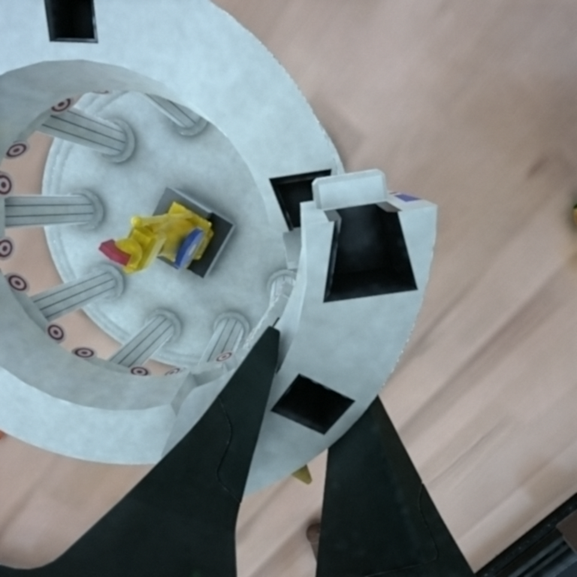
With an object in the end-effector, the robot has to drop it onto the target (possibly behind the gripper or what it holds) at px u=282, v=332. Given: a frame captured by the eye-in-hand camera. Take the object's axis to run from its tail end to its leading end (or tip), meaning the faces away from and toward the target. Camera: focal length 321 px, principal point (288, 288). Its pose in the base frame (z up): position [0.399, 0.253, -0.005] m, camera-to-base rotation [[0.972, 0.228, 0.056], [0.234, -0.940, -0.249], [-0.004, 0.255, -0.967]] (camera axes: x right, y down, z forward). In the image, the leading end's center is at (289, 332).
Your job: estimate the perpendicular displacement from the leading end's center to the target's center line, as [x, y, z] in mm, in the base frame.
[0.5, -17.7, 0.0]
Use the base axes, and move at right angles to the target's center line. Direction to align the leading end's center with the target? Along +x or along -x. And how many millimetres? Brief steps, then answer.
Move right ≈ -3.0 mm, along [0.98, 0.20, 0.00]
Move farther from the camera ≈ 17.5 mm, along [0.20, -0.98, 0.00]
x: -3.0 × 0.98 + 17.5 × 0.2 = 0.6 mm
So: +x, 0.6 mm
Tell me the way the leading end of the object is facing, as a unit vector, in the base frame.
[-0.05, 0.16, -0.99]
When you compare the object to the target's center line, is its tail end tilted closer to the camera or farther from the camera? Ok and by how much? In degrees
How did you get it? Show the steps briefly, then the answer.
Leading end at (289, 332)
20 mm back along its center line: (289, 369)
If it were straight, that would be at (289, 359)
The difference has a component of 10.6 px farther from the camera
At about 3.14 px/mm, that's 10.6 / 3.14 = 3.4 mm
Its tail end leans asin(3.4 / 20) = 10° that way, so its leading end points closer to the camera
So: farther, 10 degrees
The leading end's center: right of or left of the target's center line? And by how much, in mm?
right, 3.0 mm
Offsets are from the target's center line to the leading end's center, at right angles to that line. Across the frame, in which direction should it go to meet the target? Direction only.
left
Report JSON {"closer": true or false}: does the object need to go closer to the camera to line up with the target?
{"closer": false}
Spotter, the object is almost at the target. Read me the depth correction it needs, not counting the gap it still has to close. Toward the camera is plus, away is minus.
-17.5 mm
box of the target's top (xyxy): [245, 293, 319, 369]
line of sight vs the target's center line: 23 degrees
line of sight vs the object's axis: 32 degrees
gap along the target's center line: 41.3 mm
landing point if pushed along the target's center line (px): (289, 298)
